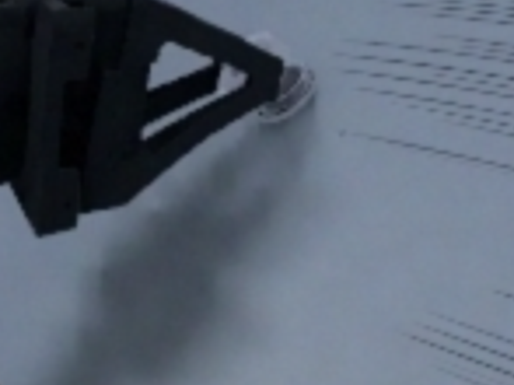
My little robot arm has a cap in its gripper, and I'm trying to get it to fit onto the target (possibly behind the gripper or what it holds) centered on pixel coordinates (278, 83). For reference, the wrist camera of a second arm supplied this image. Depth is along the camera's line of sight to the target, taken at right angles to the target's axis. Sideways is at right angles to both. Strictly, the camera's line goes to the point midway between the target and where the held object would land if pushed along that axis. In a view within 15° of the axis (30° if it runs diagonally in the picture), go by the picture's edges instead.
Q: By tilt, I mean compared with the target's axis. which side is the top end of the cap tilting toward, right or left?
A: left
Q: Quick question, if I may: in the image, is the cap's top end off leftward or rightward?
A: It is off 18° leftward.
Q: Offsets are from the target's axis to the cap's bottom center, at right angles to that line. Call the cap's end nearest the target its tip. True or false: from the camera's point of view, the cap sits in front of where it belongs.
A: True
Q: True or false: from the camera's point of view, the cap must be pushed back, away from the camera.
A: True
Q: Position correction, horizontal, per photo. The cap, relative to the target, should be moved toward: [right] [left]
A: Right
